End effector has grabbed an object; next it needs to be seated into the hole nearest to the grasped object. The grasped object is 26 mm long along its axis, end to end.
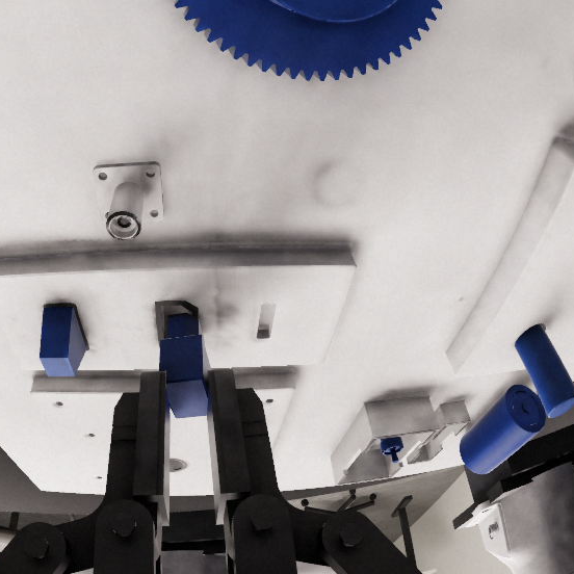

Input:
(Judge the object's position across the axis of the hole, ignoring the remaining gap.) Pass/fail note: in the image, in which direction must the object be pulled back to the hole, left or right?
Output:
Left
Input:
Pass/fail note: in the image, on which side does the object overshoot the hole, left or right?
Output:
Right
